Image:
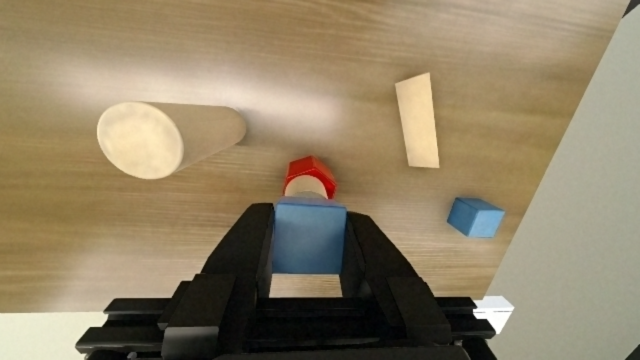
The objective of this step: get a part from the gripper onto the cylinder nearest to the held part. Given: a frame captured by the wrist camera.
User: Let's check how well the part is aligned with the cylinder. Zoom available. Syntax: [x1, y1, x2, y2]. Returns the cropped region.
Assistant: [230, 170, 360, 300]
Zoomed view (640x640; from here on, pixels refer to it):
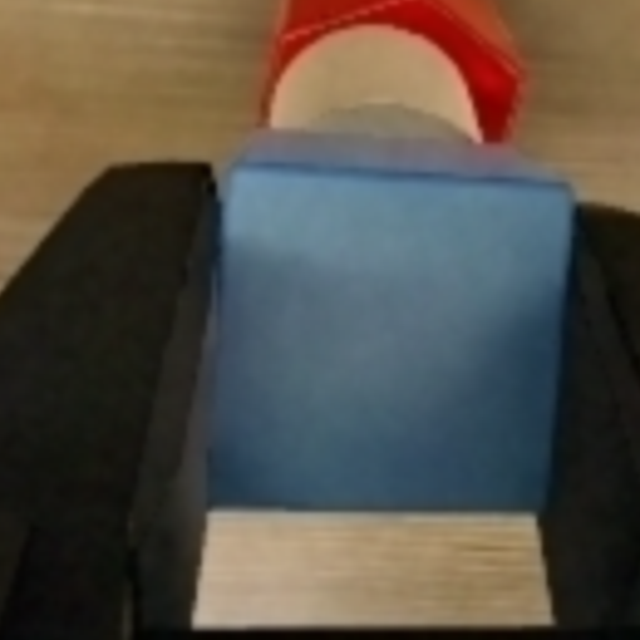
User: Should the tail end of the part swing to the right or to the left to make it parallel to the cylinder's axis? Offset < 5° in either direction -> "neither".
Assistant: neither
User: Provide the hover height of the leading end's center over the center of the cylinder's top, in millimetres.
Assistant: 9.6 mm
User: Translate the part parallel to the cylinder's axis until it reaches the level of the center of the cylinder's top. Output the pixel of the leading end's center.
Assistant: (372, 217)
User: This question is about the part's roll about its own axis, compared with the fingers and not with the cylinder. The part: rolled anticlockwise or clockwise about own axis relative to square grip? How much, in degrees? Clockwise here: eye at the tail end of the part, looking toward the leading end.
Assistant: Clockwise, 1°
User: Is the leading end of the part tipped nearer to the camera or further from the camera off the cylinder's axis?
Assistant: Further
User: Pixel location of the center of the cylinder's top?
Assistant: (379, 215)
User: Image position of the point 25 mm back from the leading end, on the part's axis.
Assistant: (390, 330)
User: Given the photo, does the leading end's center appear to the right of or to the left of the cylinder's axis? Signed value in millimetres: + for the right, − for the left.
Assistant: -0.9
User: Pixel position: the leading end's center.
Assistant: (375, 260)
